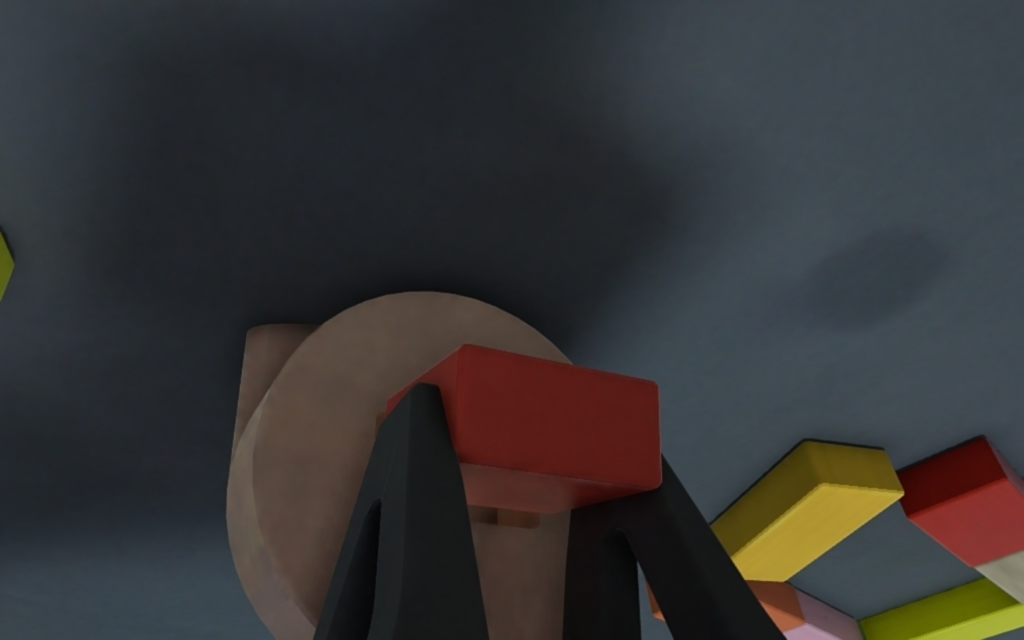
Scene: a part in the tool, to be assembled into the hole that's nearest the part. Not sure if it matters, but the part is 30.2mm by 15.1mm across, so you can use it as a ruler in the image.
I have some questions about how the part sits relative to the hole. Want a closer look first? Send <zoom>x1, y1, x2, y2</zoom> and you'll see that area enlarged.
<zoom>230, 140, 730, 640</zoom>
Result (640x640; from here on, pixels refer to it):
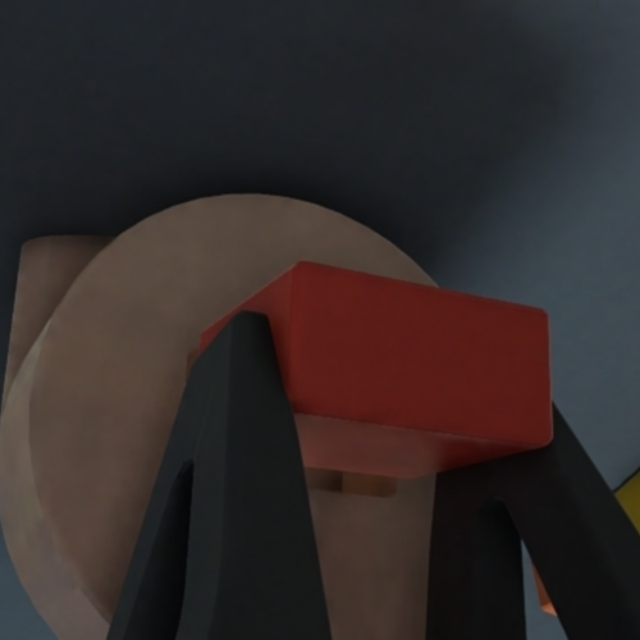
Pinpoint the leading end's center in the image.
(309, 406)
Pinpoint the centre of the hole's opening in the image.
(294, 423)
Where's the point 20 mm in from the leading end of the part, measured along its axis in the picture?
(384, 374)
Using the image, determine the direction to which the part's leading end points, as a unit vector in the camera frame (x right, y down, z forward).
[-0.45, 0.31, 0.84]
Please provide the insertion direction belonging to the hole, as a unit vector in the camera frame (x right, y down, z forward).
[-0.45, 0.41, 0.79]
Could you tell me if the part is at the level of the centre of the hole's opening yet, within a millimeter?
no
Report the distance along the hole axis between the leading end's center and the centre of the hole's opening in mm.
17.8 mm
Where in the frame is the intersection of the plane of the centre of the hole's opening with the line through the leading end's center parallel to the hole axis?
(255, 442)
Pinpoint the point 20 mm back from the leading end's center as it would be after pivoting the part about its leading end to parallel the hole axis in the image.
(384, 355)
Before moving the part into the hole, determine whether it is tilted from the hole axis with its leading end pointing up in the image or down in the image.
up
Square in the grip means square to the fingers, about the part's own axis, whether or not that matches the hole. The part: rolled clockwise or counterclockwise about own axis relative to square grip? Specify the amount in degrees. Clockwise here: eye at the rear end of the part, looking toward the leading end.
0°
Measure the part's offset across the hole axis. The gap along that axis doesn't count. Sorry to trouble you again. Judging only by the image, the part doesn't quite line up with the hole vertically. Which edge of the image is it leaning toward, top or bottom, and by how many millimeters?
Bottom, 3.4 mm
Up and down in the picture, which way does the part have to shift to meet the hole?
Up
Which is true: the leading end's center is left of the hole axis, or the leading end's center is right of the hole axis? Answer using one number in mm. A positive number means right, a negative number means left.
-5.7
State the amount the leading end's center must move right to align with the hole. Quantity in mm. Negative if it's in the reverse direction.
+5.7
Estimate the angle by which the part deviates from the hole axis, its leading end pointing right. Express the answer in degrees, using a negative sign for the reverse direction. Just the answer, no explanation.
0
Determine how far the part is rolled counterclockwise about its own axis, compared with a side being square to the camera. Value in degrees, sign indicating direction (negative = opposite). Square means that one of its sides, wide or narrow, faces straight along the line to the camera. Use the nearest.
-28
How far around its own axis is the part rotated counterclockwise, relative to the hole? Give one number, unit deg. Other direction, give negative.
+1
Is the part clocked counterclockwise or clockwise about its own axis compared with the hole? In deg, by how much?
1° counterclockwise
